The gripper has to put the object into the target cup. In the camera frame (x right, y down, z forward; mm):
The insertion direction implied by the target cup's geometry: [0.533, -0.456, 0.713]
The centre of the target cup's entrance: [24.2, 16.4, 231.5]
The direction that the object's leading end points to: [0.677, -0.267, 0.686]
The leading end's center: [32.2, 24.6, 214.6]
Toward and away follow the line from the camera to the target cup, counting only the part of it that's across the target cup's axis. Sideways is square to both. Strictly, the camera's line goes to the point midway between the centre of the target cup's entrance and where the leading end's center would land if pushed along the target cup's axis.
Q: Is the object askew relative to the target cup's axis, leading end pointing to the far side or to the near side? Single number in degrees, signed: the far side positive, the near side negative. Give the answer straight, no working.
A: 3
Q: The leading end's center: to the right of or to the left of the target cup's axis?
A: Right
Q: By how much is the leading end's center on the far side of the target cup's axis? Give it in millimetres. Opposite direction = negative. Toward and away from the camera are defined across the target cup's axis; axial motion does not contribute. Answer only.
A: -10
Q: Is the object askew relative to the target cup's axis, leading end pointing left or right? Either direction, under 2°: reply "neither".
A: Right
